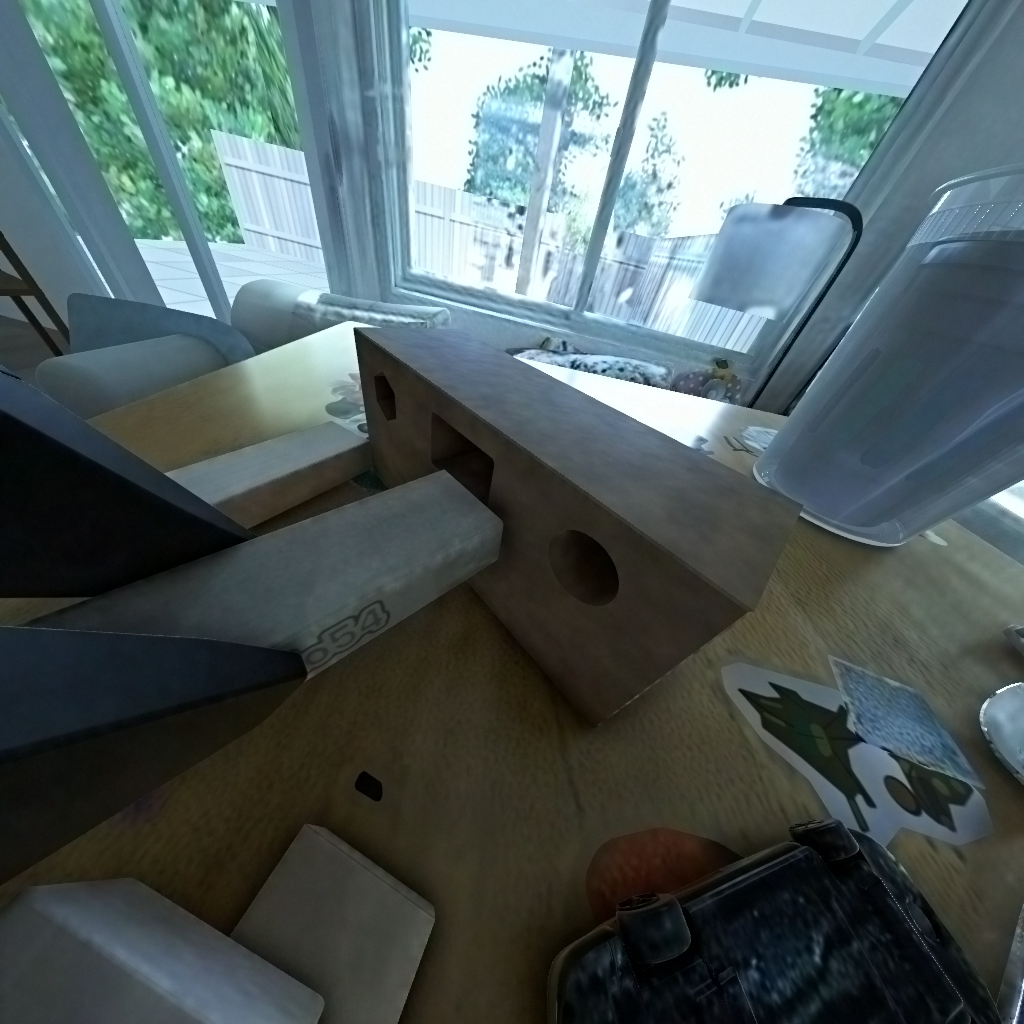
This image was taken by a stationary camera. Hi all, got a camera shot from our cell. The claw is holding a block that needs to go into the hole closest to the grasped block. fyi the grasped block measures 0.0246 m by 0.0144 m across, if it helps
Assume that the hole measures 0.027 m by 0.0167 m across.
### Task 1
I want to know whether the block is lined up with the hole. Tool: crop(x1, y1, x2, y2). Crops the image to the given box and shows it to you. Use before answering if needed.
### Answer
crop(150, 190, 750, 790)
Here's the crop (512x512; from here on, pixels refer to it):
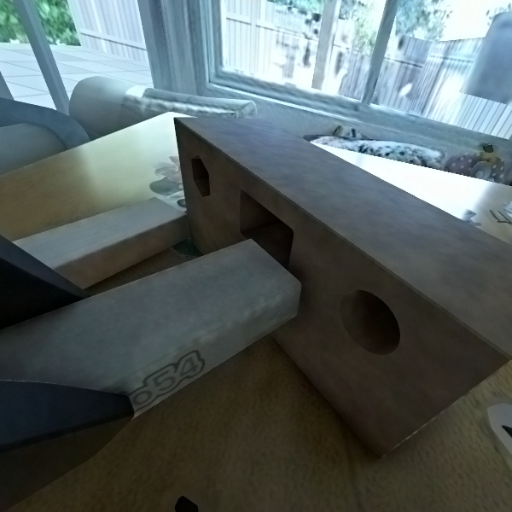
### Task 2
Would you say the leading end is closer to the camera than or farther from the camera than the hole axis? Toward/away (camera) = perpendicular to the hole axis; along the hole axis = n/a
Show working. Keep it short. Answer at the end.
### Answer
Leading end at (273, 276), hole at (263, 231)
Gap along the axis ≈ 3.1 mm
Pushed straight in, it lands at (281, 272)
Its miss has a component of 2.8 px closer to the camera
Scale that way ≈ 1.65 px/mm
Offset = 2.8 / 1.65 = 1.7 mm
Answer: Closer
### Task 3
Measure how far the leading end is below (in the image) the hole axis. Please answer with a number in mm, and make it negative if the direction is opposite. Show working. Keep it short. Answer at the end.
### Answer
Leading end at (273, 276), hole at (263, 231)
Gap along the axis ≈ 3.1 mm
Pushed straight in, it lands at (281, 272)
Its miss has a component of 44.8 px down in the image
Scale that way ≈ 3.23 px/mm
Offset = 44.8 / 3.23 = 13.9 mm
Answer: +13.9
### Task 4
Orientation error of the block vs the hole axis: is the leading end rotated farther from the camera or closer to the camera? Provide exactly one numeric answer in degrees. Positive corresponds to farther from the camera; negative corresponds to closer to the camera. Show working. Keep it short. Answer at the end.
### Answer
If it were straight, the block would be seen about 61° from end-on
It's seen about 63° from end-on
Its tail end leans 63 - 61 = 2° farther from the camera, so its leading end points closer to the camera
Answer: -2
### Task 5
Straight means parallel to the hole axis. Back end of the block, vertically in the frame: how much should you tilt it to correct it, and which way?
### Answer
3°, up
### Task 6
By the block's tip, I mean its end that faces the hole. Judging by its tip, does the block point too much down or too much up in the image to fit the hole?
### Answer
up
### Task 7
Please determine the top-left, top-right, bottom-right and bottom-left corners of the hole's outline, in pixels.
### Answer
(240, 187), (294, 230), (286, 276), (239, 232)
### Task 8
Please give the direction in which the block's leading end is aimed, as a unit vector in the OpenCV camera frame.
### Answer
[0.73, -0.39, 0.56]
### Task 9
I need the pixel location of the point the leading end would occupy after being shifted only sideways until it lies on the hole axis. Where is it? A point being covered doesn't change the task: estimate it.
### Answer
(254, 234)
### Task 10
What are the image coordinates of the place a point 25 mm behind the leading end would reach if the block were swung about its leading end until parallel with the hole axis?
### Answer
(192, 311)
